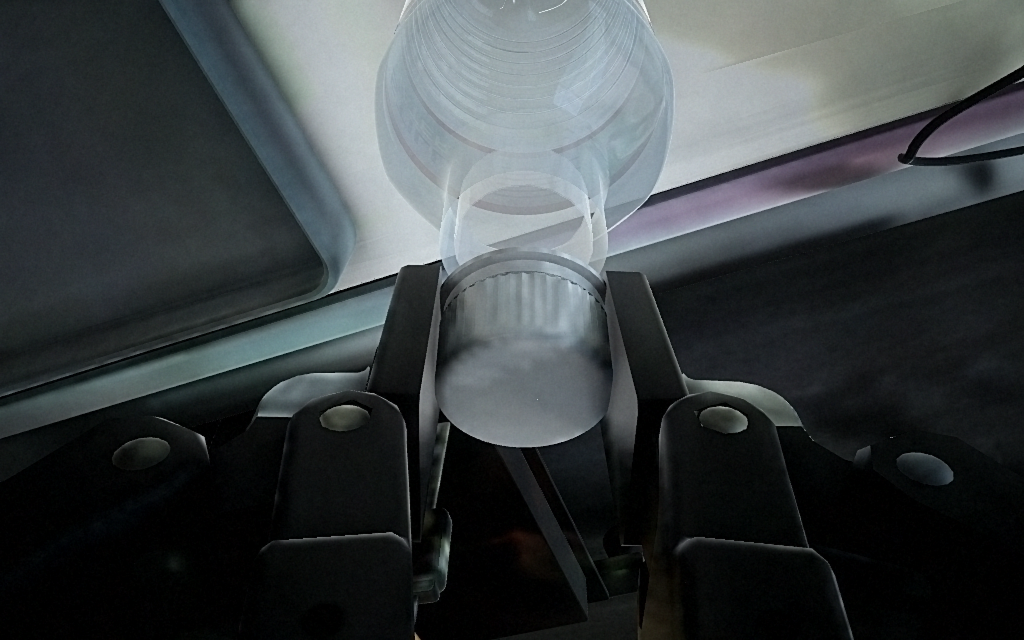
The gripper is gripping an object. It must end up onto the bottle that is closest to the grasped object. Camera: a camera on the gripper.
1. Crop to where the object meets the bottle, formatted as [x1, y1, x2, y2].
[340, 100, 660, 420]
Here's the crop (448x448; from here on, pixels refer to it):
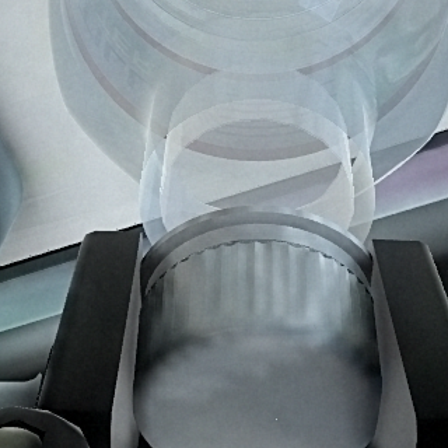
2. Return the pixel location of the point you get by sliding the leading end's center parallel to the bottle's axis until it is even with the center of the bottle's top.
[258, 239]
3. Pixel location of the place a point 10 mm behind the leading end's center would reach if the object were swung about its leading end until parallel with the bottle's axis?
[257, 357]
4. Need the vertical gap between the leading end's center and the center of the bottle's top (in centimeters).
1.1
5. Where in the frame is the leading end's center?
[257, 298]
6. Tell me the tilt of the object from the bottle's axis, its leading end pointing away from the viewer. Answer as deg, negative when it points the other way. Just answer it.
-7.7
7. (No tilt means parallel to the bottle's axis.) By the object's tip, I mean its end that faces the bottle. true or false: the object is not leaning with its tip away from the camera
true
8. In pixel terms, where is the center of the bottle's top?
[256, 205]
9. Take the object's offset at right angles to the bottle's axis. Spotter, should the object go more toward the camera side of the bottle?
Yes
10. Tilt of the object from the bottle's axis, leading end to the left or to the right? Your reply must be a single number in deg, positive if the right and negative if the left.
-0.7
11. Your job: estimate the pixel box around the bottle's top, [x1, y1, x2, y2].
[159, 119, 354, 283]
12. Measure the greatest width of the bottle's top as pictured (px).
195
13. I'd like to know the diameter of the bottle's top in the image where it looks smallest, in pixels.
163
